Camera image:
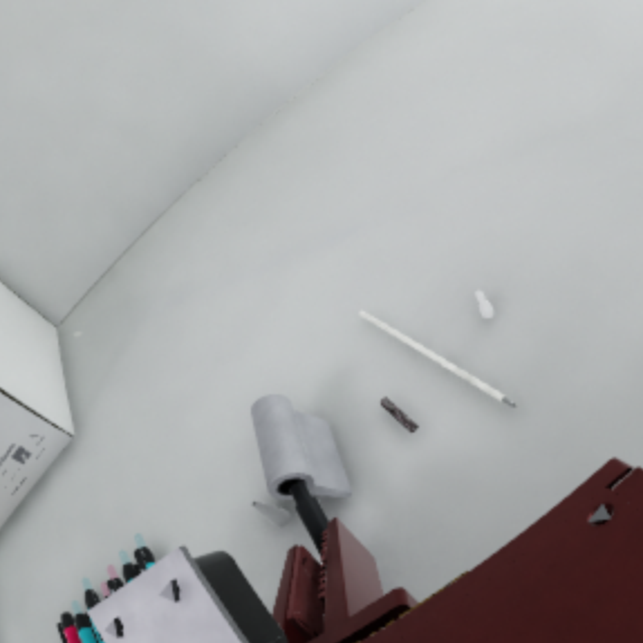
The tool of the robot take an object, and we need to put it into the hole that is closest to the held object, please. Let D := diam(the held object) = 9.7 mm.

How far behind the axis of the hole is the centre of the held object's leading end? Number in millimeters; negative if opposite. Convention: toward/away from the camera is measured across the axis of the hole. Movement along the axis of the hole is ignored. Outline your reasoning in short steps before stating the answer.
Leading end at [297, 487], hole at [291, 486]
Gap along the axis ≈ 1.3 mm
Pushed straight in, it lands at [296, 485]
Its miss has a component of 0.4 px toward the viewer
Scale that way ≈ 1.36 px/mm
Offset = 0.4 / 1.36 = 0.3 mm
Answer: -0.3

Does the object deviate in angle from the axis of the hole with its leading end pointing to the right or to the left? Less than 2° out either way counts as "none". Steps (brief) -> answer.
Leading end at [297, 487]
20 mm back along its center line: [318, 527]
If it were straight, that would be at [309, 530]
The difference has a component of 9.9 px to the right
At about 2.67 px/mm, that's 9.9 / 2.67 = 3.7 mm
Its back end leans asin(3.7 / 20) = 11° that way, so its leading end points to the left
Answer: Left
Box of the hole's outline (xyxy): [278, 479, 304, 494]
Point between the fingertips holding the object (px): [331, 556]
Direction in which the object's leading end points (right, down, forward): [-0.47, -0.57, 0.67]
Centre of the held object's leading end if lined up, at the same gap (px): [292, 489]
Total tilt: 11°
